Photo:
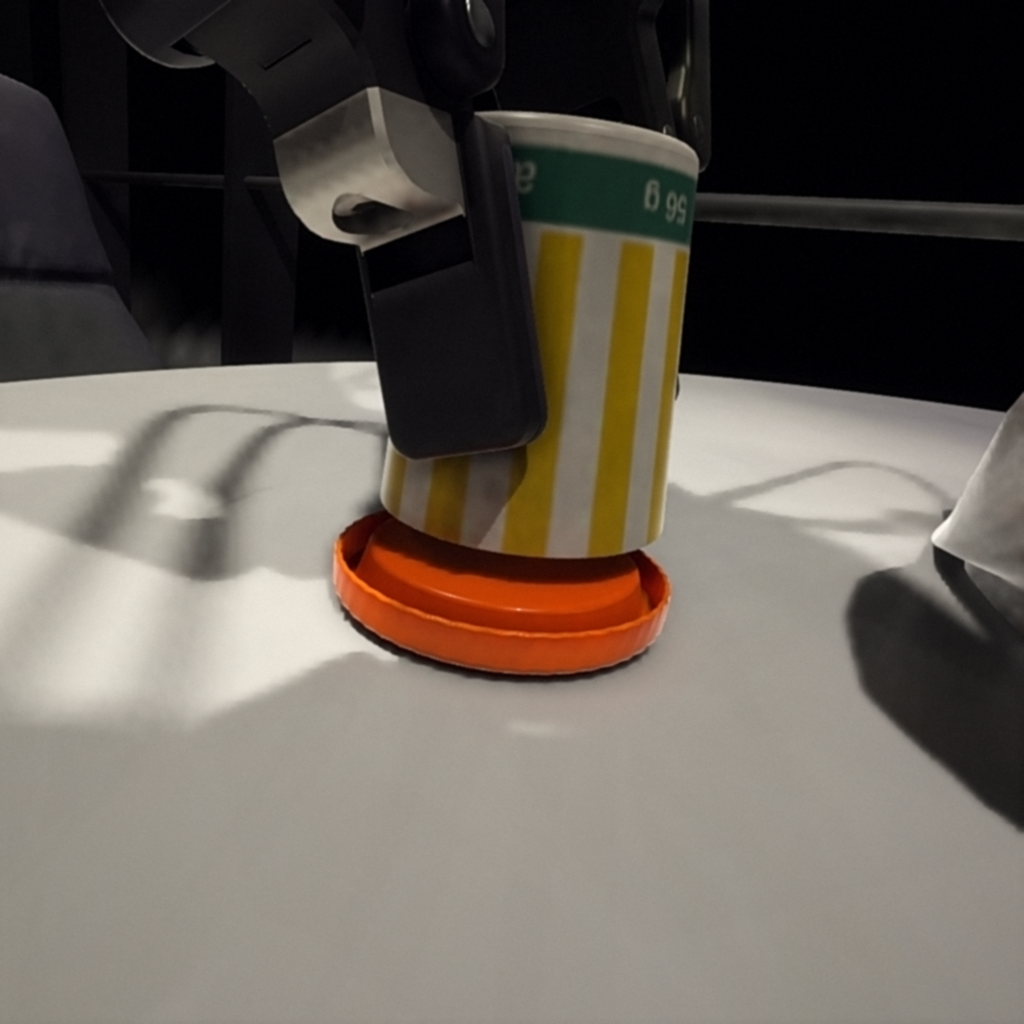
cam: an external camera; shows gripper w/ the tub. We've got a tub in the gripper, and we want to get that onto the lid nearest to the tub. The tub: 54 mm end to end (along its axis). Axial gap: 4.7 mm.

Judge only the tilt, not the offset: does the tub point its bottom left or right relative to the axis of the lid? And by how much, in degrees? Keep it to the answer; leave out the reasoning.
right, 1°
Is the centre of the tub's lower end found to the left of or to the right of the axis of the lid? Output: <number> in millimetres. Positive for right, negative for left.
+2
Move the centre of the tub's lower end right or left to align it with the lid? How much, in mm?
left, 2 mm
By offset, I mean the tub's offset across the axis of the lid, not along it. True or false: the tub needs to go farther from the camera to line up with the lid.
False
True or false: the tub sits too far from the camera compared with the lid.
True
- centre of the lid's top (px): (506, 547)
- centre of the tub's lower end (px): (522, 503)
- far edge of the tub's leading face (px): (526, 467)
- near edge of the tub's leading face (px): (515, 555)
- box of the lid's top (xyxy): [368, 503, 640, 609]
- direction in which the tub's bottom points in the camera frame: [-0.11, 0.94, 0.32]
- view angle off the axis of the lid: 69°
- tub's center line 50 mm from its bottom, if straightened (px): (570, 175)
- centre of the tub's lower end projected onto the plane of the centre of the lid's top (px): (518, 530)
